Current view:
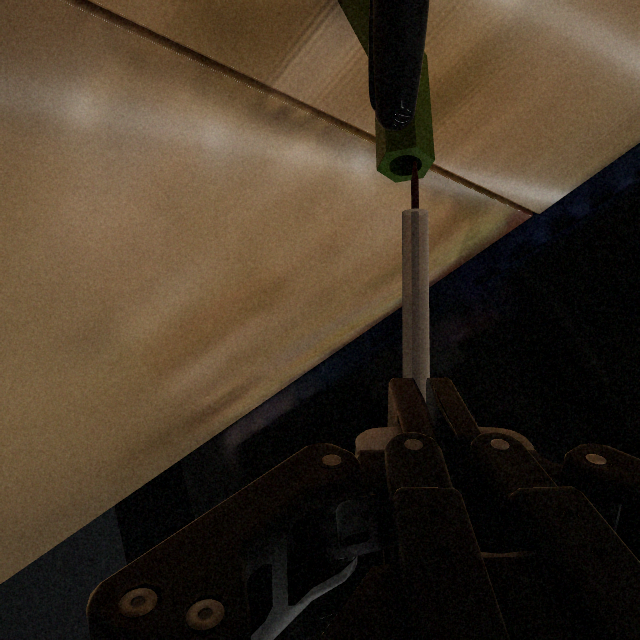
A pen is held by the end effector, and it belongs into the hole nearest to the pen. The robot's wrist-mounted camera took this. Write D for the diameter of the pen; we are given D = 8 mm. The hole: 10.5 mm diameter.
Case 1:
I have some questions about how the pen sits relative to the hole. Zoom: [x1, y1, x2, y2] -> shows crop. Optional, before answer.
[330, 70, 500, 240]
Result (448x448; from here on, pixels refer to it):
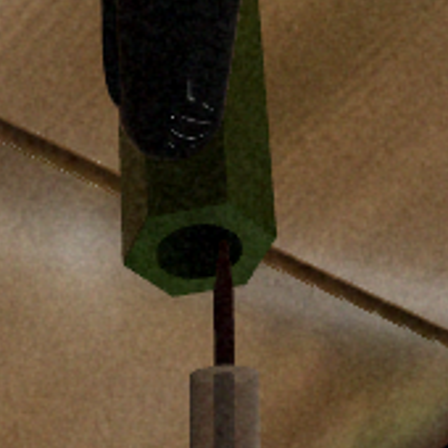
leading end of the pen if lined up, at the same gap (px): [199, 272]
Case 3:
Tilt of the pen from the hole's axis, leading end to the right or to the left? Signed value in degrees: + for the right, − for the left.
+3
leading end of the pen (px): [223, 241]
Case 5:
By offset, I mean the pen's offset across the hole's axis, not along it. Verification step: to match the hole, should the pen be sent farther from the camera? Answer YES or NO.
YES
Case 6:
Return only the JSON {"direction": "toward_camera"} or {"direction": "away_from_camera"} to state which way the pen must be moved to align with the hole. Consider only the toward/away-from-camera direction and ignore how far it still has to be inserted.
{"direction": "away_from_camera"}
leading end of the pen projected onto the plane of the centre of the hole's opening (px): [222, 220]
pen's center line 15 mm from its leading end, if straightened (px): [229, 348]
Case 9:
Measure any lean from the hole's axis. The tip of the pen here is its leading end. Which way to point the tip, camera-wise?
Away from the camera.
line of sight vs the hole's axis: 52 degrees
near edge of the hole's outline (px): [196, 224]
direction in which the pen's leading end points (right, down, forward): [0.01, -1.00, 0.08]
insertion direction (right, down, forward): [0.02, -0.92, 0.39]
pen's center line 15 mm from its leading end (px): [224, 366]
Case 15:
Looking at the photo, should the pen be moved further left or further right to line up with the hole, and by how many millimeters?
Further left, 3.0 mm
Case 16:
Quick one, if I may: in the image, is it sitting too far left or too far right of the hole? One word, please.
right
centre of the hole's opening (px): [198, 252]
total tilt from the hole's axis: 18 degrees
